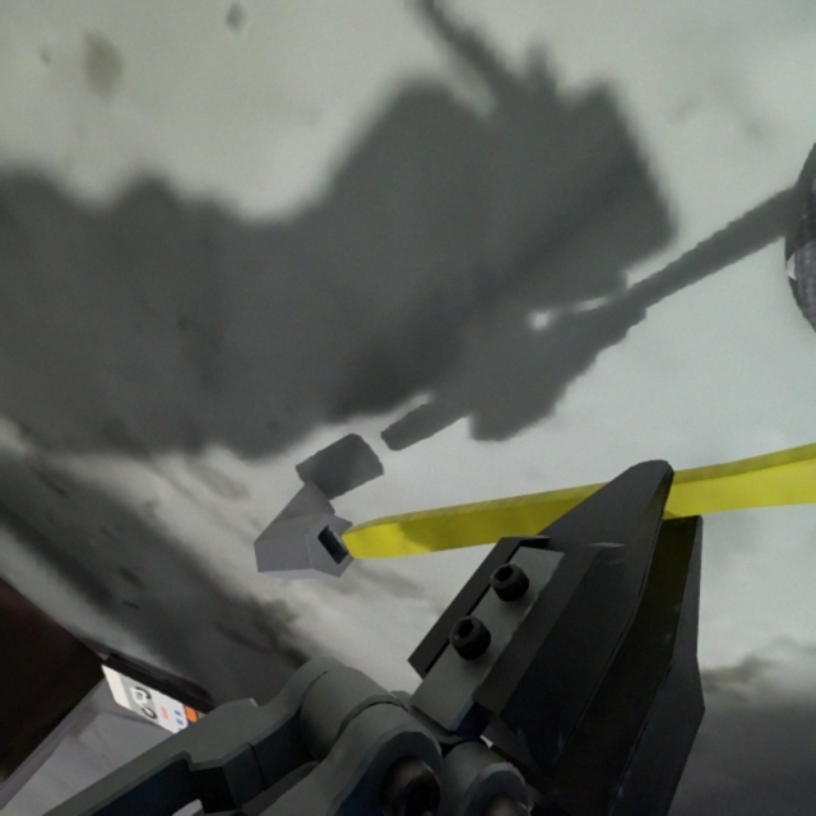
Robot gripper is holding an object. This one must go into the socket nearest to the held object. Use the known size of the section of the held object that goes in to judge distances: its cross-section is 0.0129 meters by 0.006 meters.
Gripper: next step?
Twist the object 7° counterclockwise, as seen from its rear end. Then push it straight in.

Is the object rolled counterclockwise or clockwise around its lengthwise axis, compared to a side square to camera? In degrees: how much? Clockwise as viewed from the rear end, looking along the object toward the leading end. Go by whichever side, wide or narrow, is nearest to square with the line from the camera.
counterclockwise, 29°

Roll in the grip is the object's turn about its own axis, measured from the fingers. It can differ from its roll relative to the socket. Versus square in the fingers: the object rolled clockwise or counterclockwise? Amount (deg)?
clockwise, 8°

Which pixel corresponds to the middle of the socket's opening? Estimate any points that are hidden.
(333, 544)

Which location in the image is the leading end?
(351, 542)

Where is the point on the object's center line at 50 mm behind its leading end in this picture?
(453, 527)

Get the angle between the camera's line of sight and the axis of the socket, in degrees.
34°

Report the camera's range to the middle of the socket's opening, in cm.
18.4 cm

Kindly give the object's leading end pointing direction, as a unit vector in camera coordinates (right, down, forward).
[-0.67, 0.28, 0.69]

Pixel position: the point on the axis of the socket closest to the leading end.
(350, 542)

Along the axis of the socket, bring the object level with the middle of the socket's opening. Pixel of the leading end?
(333, 544)
